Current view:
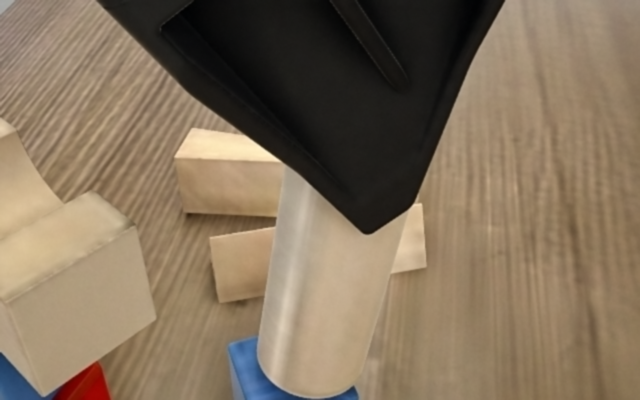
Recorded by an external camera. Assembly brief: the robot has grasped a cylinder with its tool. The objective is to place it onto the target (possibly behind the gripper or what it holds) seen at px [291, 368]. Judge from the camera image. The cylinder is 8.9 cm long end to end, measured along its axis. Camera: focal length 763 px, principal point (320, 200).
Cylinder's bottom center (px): (310, 354)
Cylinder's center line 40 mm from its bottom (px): (334, 244)
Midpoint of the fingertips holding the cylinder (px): (365, 168)
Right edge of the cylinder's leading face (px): (363, 357)
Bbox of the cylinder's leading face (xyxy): [256, 314, 363, 398]
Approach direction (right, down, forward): [0.00, 0.76, 0.65]
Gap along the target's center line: 4.1 mm
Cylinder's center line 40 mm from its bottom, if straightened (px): (309, 247)
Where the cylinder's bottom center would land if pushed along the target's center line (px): (310, 363)
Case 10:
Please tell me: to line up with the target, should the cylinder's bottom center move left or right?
Left
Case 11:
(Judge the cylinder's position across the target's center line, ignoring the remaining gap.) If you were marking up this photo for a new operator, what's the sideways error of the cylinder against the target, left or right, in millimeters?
Right, 5.3 mm
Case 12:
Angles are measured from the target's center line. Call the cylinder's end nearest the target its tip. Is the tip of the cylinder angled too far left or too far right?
Too far left
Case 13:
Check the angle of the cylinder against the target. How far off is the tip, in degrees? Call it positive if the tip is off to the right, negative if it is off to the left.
-9°
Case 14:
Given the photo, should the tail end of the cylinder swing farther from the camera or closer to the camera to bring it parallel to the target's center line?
Closer
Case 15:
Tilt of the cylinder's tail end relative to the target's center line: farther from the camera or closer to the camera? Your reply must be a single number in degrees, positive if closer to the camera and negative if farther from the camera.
-2
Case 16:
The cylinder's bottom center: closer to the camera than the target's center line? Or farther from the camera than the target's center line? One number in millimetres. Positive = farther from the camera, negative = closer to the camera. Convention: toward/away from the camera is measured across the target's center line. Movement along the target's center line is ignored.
1.3
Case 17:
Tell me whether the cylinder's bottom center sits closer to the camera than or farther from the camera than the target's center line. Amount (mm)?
Farther, 1.3 mm
